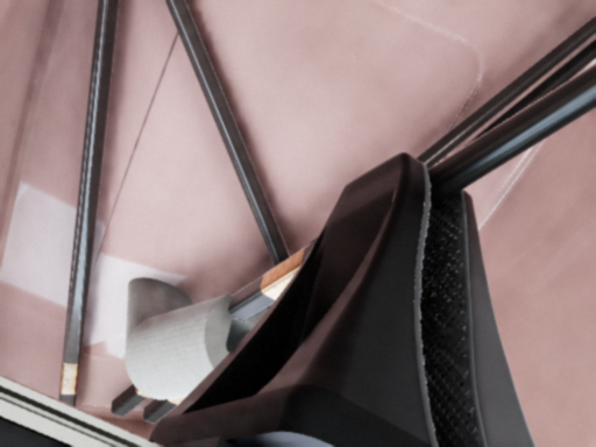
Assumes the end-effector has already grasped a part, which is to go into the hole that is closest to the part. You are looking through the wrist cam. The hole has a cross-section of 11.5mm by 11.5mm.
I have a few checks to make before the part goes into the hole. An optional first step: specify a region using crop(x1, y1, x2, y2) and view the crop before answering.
crop(130, 200, 320, 390)
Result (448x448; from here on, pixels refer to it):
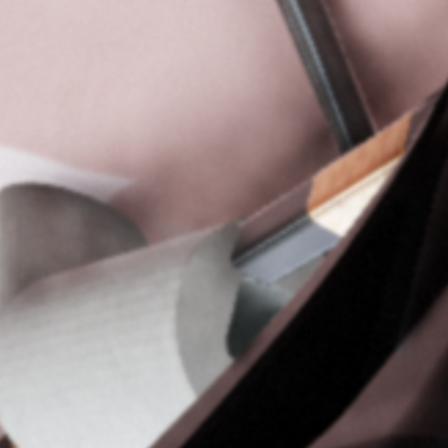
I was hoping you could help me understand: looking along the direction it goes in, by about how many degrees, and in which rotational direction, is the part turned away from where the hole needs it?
6° clockwise
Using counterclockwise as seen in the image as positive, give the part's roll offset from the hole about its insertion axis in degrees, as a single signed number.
-6
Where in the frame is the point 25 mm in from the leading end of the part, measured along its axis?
[368, 184]
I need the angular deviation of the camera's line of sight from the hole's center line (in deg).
38 deg
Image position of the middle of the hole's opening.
[267, 328]
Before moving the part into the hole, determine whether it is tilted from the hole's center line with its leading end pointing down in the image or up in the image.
down
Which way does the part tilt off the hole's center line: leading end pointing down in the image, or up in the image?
down
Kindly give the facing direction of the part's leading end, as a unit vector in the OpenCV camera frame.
[-0.59, 0.42, 0.69]
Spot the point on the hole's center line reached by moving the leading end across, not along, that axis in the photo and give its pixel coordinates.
[271, 327]
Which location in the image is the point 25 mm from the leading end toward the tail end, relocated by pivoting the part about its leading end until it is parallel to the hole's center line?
[385, 219]
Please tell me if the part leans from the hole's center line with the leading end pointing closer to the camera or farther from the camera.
farther
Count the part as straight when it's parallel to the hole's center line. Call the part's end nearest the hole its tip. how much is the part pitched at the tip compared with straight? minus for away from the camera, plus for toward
-2°
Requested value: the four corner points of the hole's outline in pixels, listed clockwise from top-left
[243, 269], [311, 303], [292, 387], [221, 355]
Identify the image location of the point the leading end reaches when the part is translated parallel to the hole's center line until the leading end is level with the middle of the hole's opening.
[252, 255]
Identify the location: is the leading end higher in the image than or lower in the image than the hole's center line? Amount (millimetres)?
higher, 9 mm
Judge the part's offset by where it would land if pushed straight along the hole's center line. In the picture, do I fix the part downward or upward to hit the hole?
Fix it downward in the picture.
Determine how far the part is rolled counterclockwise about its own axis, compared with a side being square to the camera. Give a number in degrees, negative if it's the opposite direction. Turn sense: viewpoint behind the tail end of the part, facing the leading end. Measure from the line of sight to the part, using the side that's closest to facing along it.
35
